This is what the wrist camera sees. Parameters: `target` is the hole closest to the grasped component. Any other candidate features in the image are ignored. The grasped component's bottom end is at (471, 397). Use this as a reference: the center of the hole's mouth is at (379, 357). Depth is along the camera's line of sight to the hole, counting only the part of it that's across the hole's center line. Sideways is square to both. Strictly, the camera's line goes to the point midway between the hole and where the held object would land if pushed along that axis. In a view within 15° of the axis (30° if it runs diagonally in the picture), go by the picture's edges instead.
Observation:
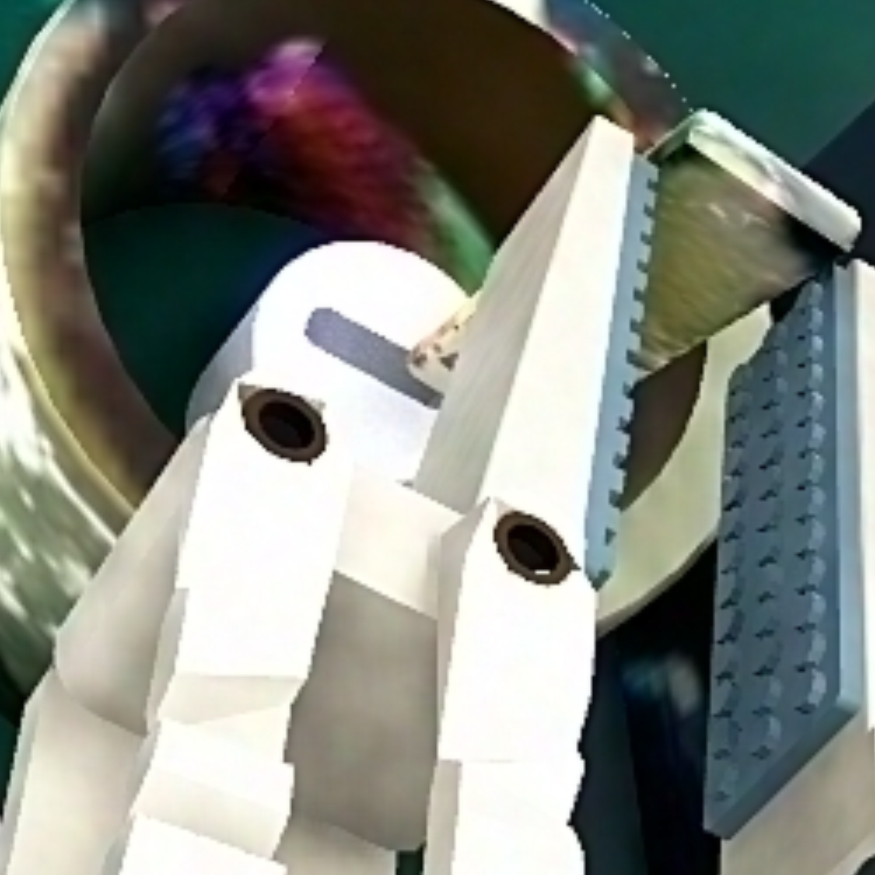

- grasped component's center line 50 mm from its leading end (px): (638, 277)
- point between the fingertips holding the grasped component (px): (688, 288)
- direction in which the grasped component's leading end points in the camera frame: [-0.39, 0.38, 0.84]
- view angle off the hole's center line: 33°
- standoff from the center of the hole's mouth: 2.9 mm
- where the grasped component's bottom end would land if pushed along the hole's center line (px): (461, 406)
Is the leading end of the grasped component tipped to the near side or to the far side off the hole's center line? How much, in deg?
far side, 9°
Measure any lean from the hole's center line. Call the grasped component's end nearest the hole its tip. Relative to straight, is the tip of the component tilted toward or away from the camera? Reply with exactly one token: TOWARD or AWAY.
AWAY
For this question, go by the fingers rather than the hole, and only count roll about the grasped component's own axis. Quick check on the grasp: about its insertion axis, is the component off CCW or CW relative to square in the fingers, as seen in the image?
CW
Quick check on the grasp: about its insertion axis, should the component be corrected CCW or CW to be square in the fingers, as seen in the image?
CCW
